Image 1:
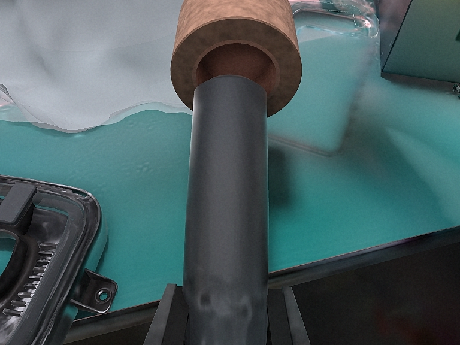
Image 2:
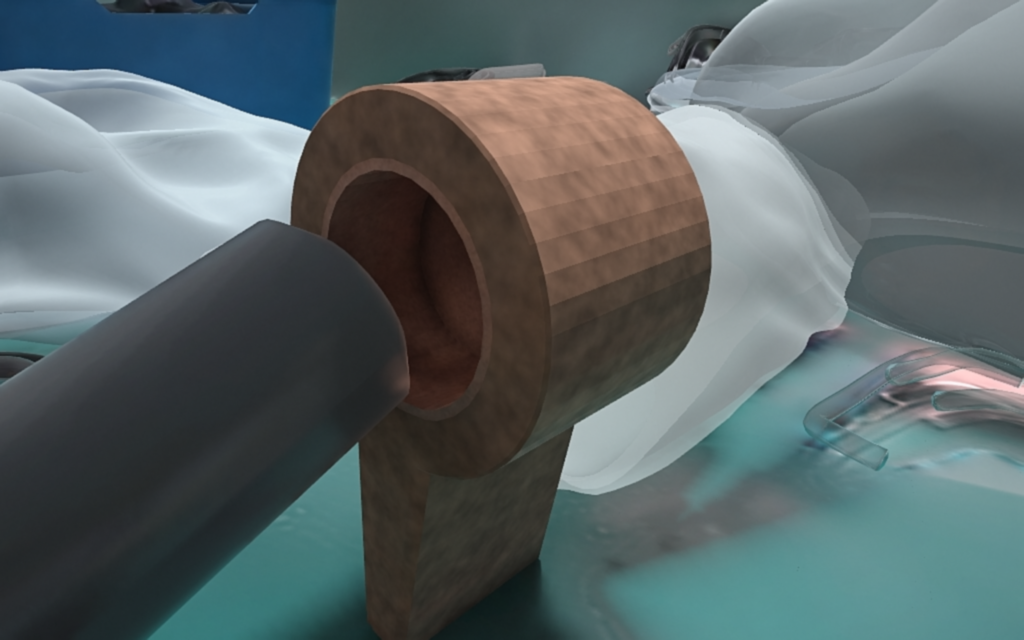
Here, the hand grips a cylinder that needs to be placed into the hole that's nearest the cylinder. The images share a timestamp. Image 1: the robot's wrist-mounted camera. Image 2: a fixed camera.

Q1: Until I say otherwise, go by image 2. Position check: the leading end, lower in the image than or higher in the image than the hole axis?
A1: higher
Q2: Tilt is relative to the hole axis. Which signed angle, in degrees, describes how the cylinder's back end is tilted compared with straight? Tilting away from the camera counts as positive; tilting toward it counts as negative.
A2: +11.2°
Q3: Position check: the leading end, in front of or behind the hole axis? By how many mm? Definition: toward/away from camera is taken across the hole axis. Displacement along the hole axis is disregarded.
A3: behind, 2 mm
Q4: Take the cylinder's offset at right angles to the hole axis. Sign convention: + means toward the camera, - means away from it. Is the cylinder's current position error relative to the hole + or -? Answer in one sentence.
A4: The error is -.
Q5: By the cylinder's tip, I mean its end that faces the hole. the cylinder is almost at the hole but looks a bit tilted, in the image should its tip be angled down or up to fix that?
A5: its tip should be angled down.
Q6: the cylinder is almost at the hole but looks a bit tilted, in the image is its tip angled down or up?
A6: its tip is angled up.
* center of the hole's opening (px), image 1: (236,78)
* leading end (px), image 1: (230,86)
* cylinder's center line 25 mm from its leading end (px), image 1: (229,131)
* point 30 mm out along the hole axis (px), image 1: (236,117)
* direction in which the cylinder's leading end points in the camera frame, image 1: [0.03, -0.97, 0.24]
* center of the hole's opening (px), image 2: (396,294)
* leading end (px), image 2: (352,297)
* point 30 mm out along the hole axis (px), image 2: (236,342)
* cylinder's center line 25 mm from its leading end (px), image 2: (231,391)
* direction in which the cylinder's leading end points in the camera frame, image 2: [0.65, -0.60, 0.47]
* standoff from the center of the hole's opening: 7 mm
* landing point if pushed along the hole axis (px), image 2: (386,288)
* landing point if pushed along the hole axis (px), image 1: (230,78)
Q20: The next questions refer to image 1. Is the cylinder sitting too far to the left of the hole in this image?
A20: Yes
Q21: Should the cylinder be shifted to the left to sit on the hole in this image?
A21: No
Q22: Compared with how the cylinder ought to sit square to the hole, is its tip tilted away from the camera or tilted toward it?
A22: Toward it
